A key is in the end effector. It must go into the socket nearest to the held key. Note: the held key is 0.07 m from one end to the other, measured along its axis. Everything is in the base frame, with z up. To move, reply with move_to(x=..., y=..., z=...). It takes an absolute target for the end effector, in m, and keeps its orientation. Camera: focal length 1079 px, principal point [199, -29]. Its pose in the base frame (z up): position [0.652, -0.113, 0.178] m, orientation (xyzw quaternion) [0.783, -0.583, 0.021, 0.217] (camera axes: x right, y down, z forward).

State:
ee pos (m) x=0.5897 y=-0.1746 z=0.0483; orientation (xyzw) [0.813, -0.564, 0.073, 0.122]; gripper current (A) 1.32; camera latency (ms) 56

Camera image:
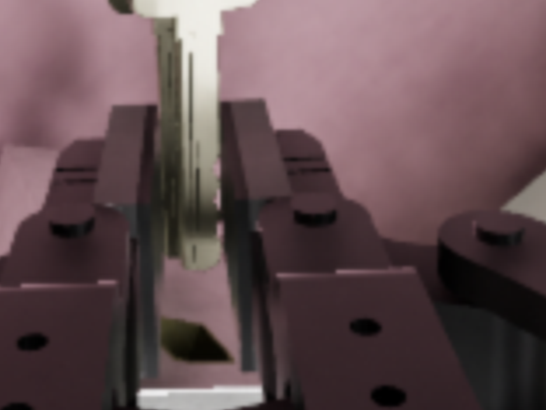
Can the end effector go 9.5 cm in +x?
move_to(x=0.6847, y=-0.1746, z=0.0483)
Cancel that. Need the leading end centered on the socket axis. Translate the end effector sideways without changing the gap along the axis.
move_to(x=0.5897, y=-0.1713, z=0.0612)
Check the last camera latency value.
56 ms
